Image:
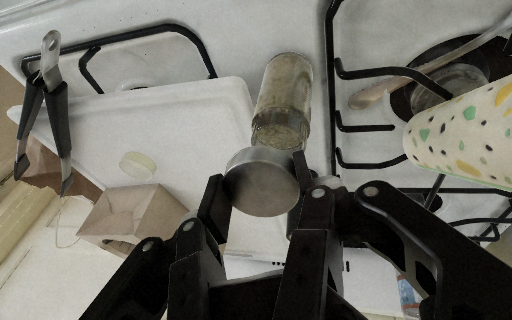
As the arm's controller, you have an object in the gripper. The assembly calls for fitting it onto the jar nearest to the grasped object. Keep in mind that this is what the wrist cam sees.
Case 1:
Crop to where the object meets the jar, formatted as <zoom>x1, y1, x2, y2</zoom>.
<zoom>190, 80, 320, 210</zoom>
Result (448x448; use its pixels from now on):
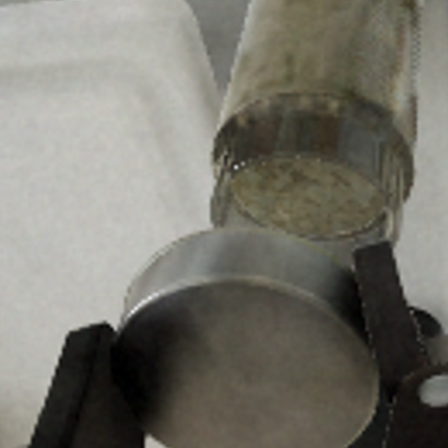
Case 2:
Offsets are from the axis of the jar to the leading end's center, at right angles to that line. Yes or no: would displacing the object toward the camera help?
No
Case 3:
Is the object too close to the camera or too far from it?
Too close
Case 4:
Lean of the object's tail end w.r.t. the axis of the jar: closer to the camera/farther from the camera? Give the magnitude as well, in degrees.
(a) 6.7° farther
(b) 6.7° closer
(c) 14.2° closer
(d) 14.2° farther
c
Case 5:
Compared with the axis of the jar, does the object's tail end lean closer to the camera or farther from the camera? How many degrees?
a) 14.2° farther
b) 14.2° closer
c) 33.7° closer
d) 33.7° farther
b
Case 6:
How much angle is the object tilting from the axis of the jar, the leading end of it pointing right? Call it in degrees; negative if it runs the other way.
-0.5
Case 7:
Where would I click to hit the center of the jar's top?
[303, 223]
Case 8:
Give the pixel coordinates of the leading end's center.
[250, 331]
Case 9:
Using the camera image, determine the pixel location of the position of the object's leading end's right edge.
[379, 352]
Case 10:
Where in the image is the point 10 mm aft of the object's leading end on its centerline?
[243, 370]
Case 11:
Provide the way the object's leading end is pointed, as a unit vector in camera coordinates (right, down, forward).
[0.14, -0.60, 0.79]
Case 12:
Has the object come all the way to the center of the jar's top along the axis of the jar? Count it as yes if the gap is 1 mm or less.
No
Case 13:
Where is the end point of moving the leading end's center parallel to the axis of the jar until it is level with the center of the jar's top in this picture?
[273, 208]
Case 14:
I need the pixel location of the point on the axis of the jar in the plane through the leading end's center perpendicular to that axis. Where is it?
[285, 347]
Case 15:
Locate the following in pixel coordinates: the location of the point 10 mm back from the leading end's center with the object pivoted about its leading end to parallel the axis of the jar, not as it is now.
[242, 379]
